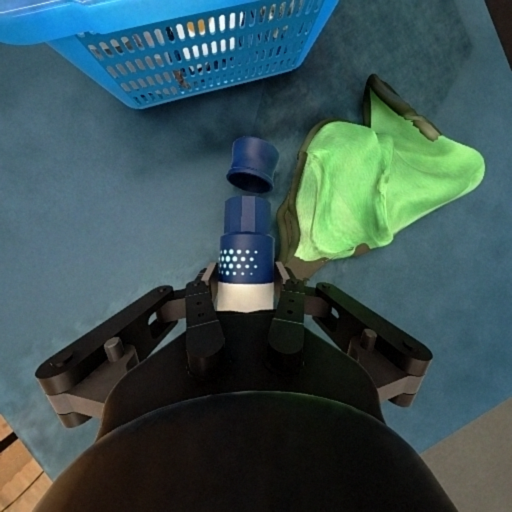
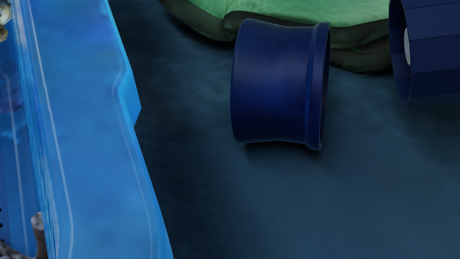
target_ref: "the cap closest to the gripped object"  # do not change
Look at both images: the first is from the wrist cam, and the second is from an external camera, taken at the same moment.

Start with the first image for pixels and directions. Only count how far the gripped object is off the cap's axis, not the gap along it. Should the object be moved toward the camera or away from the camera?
away from the camera
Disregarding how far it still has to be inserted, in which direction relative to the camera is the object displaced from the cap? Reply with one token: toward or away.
toward
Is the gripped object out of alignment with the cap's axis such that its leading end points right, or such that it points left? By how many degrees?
11° left
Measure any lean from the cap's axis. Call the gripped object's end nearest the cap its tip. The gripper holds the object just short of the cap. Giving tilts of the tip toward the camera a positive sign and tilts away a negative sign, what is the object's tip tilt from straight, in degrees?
-5°
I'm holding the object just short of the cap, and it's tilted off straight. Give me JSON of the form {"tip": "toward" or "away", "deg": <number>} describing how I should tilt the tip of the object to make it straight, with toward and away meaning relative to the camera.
{"tip": "toward", "deg": 5}
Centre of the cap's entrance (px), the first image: [249, 183]
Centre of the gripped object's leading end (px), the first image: [247, 204]
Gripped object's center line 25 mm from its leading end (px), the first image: [247, 231]
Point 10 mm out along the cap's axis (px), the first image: [247, 193]
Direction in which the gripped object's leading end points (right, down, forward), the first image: [0.02, -1.00, 0.04]
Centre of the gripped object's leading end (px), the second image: [398, 48]
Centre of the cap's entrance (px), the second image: [325, 86]
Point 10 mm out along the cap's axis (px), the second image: [352, 88]
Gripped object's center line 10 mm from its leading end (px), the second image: [428, 44]
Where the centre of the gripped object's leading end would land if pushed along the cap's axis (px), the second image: [327, 44]
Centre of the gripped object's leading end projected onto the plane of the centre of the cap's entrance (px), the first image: [253, 177]
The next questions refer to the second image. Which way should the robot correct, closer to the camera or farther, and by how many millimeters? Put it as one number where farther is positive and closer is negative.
+9.0 mm
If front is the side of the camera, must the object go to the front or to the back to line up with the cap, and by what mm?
To the back, 9.0 mm.
